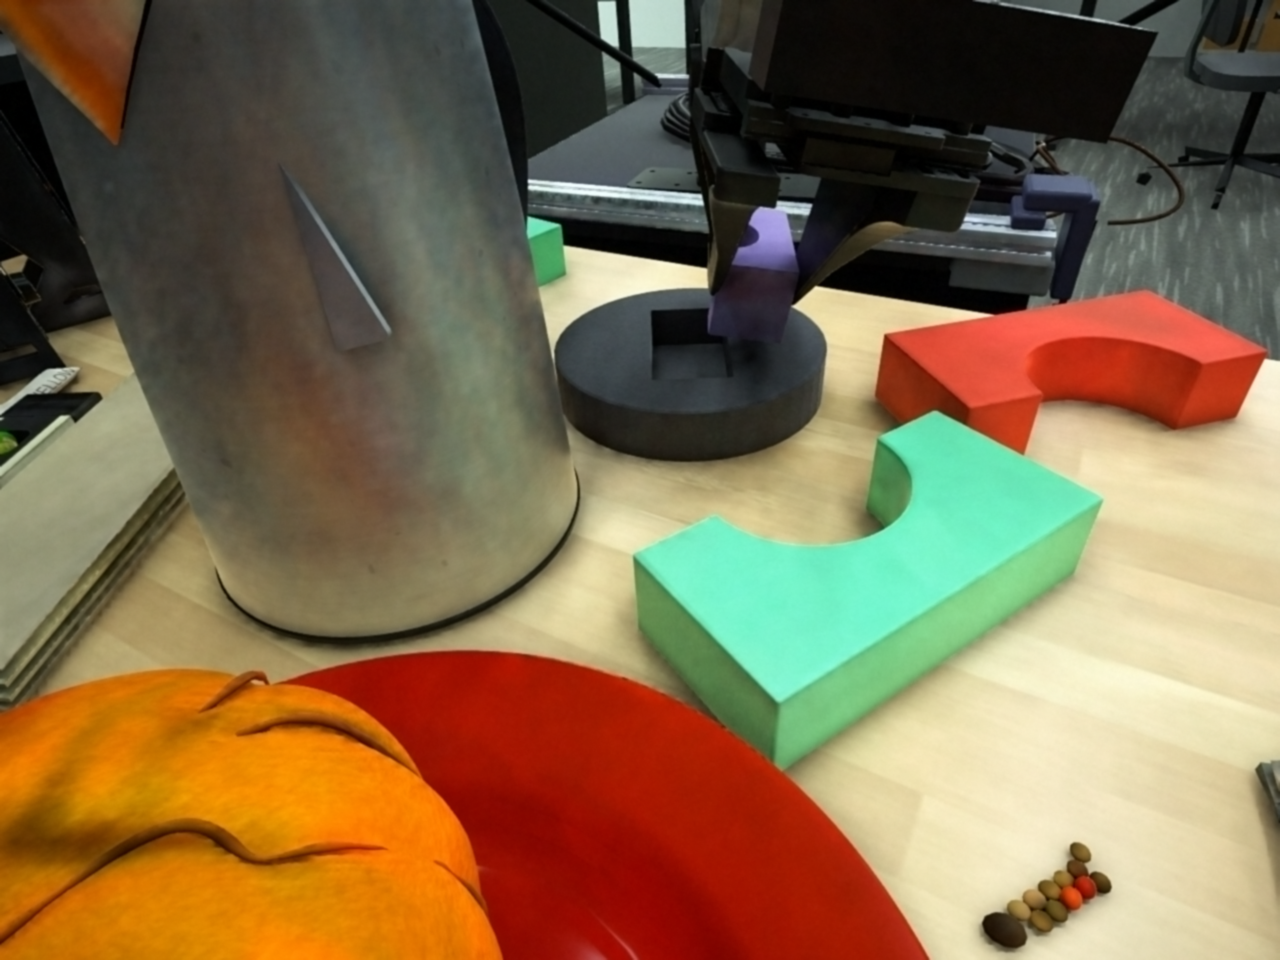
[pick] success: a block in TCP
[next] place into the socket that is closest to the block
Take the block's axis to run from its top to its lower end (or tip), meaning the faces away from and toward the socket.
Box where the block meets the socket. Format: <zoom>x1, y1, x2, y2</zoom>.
<zoom>590, 190, 910, 510</zoom>
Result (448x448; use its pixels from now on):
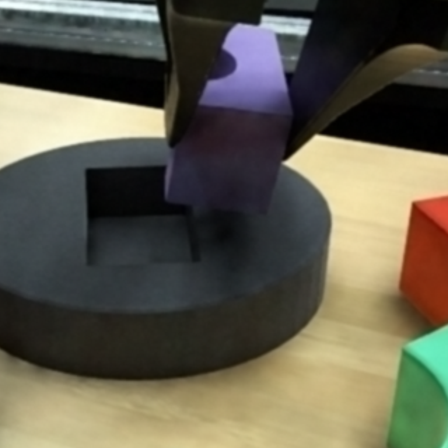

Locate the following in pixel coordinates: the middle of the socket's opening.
(138, 211)

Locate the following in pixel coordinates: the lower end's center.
(212, 158)

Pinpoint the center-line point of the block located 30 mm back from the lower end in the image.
(228, 82)

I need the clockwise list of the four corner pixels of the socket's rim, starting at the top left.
(84, 168), (186, 164), (201, 262), (82, 266)

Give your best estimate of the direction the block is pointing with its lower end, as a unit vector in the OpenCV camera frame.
[-0.11, 0.75, 0.65]

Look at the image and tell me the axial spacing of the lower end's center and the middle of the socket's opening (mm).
14.6 mm

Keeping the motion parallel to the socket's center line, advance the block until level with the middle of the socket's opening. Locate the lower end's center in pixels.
(211, 194)

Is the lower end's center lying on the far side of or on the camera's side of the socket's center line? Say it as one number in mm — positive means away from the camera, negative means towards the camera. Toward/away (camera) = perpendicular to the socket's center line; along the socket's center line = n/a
+13.6

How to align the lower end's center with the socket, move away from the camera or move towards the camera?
towards

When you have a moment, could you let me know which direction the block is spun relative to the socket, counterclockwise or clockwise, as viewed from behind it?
Clockwise

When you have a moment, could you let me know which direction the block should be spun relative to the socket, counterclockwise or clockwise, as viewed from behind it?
Counterclockwise

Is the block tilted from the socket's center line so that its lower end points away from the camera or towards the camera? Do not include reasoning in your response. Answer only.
away

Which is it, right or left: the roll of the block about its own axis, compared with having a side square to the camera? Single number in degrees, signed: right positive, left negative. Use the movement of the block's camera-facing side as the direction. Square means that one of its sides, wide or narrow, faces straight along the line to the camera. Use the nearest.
+8
